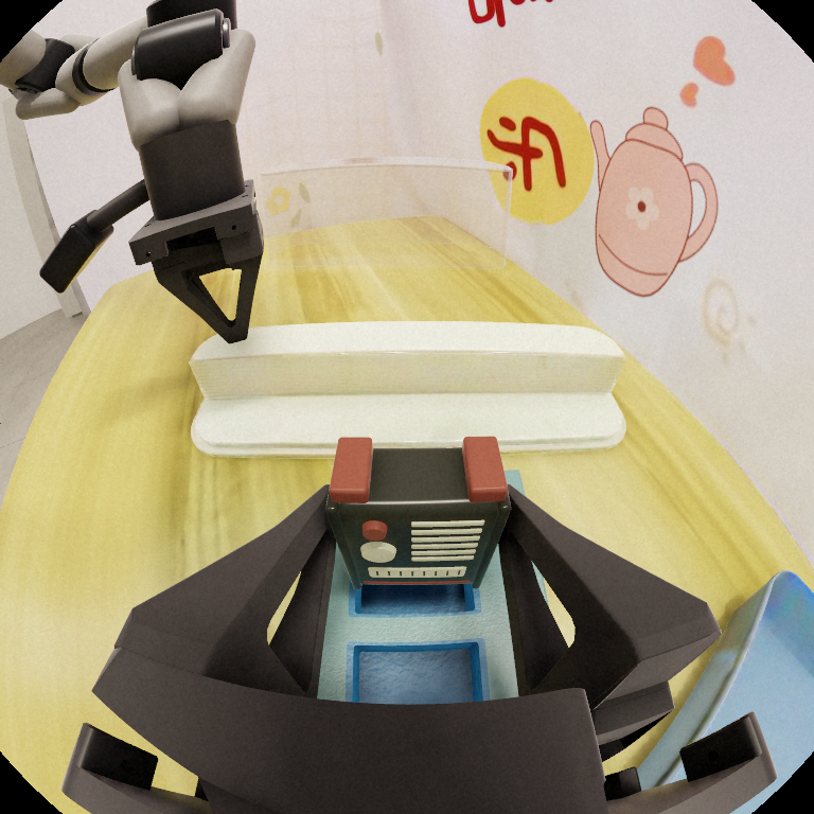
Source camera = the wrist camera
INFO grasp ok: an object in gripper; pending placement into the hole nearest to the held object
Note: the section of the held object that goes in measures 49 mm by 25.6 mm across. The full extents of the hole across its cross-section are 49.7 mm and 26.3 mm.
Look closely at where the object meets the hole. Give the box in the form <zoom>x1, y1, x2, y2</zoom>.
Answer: <zoom>330, 390, 570, 630</zoom>
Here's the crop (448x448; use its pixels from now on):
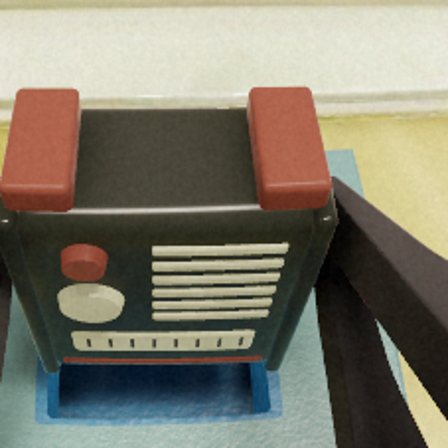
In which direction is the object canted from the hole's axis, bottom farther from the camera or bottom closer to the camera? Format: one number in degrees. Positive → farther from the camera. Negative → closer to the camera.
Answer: -4
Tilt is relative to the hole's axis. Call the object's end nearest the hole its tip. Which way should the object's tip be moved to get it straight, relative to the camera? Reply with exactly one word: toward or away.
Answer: away
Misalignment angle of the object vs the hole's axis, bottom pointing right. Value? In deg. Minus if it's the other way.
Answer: +1
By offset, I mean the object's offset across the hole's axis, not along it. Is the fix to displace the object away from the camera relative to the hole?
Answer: No
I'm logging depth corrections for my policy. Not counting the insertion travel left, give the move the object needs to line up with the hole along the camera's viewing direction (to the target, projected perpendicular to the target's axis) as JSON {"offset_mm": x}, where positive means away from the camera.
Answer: {"offset_mm": -5.4}
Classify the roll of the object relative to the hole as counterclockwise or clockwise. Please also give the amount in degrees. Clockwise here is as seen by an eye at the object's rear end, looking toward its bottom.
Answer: 1° clockwise
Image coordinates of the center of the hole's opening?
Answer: (157, 364)
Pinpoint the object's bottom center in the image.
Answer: (161, 324)
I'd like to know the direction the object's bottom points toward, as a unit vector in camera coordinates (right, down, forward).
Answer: [0.01, 0.76, 0.65]
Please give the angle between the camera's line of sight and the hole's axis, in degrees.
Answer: 18
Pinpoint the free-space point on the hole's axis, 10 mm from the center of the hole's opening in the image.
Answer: (158, 350)
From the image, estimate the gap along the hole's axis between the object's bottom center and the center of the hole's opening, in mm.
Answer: 12.1
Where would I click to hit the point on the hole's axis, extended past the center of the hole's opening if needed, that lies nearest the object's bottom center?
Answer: (159, 347)
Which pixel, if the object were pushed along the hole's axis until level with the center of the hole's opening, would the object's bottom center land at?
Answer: (160, 342)
